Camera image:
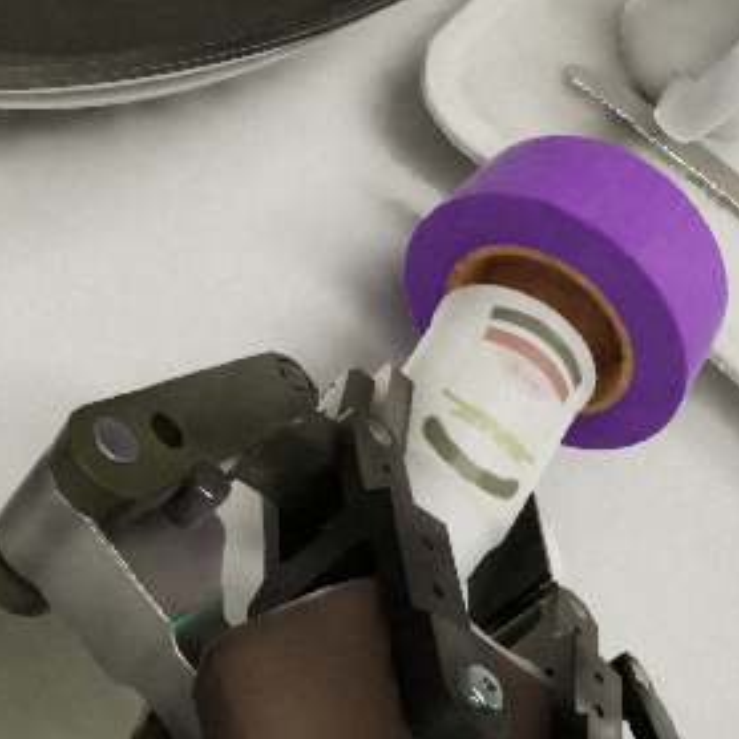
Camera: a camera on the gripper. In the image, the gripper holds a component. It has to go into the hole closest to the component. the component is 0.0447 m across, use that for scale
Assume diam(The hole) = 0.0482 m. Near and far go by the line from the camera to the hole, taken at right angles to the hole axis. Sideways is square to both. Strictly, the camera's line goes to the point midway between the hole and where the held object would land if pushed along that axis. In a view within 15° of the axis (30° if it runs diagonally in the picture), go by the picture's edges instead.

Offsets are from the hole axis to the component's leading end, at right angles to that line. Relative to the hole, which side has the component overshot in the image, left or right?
Left
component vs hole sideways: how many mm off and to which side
1.6 mm, left
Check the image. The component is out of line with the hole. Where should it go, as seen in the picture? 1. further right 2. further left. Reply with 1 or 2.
1
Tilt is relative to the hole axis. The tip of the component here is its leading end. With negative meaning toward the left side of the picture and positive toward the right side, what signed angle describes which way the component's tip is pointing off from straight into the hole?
-5°
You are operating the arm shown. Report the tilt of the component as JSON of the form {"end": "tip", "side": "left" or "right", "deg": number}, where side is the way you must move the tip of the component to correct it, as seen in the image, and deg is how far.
{"end": "tip", "side": "right", "deg": 5}
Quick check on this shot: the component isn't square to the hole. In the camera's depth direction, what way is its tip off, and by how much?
Toward the camera, 2°
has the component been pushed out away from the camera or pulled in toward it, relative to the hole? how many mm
pushed out away from the camera, 4.7 mm
